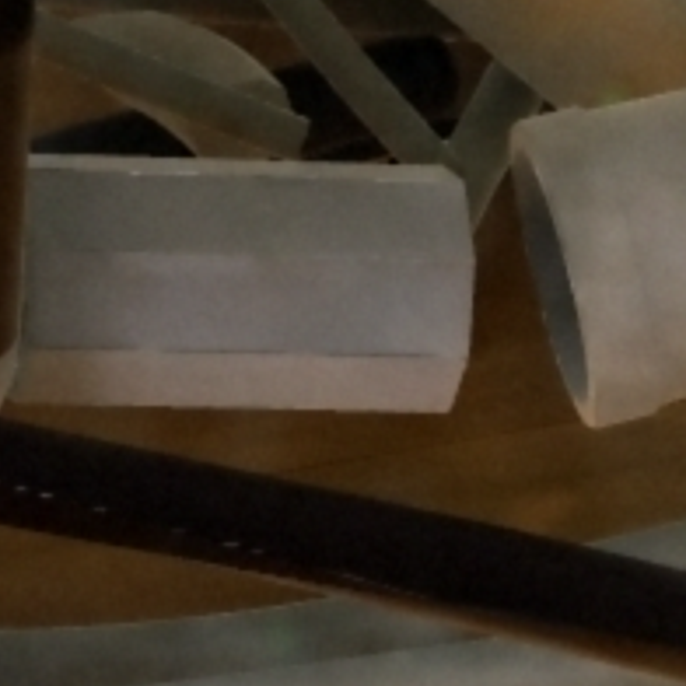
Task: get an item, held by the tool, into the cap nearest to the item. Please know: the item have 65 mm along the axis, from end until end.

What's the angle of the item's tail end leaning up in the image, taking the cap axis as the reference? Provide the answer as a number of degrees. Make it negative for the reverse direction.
15

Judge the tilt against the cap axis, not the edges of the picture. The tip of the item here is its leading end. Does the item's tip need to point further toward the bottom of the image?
No

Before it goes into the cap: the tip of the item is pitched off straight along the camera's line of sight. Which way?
Away from the lens

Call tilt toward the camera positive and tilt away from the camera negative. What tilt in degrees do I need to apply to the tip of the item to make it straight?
+7°

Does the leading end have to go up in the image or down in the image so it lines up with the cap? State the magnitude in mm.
down, 0.9 mm

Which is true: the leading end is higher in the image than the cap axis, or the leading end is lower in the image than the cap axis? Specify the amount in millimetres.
higher, 0.9 mm

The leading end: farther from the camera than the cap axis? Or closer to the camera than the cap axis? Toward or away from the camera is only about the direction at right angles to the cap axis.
closer

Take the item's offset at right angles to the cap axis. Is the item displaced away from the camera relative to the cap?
No
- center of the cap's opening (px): (551, 276)
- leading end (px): (445, 288)
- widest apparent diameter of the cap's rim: 266 px
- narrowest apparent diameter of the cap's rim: 33 px
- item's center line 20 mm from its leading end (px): (116, 280)
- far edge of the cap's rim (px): (535, 280)
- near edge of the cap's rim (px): (567, 272)
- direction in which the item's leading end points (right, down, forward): [0.96, 0.02, 0.27]
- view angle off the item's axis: 77 degrees
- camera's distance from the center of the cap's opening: 54.0 cm
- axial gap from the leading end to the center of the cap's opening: 7.9 mm
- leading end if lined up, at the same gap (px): (427, 308)
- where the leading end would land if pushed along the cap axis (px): (573, 256)
